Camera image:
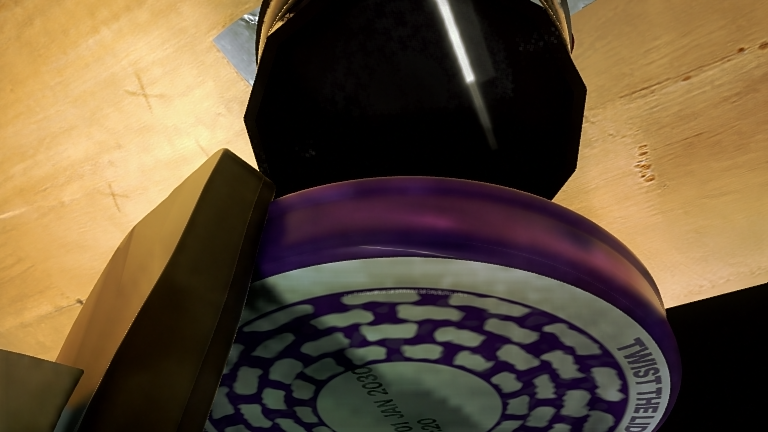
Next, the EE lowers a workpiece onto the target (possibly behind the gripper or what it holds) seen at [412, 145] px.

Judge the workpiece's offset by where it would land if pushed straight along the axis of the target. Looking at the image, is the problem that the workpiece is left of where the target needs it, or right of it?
It's left of it.
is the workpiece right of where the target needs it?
no
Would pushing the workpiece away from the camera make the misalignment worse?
Yes
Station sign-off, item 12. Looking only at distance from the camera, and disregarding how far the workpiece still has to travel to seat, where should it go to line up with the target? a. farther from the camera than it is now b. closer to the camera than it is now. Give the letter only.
b
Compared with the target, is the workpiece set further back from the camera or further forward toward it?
Further back
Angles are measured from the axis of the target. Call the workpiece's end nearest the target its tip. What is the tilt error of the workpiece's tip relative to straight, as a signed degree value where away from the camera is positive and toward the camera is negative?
-5.6°
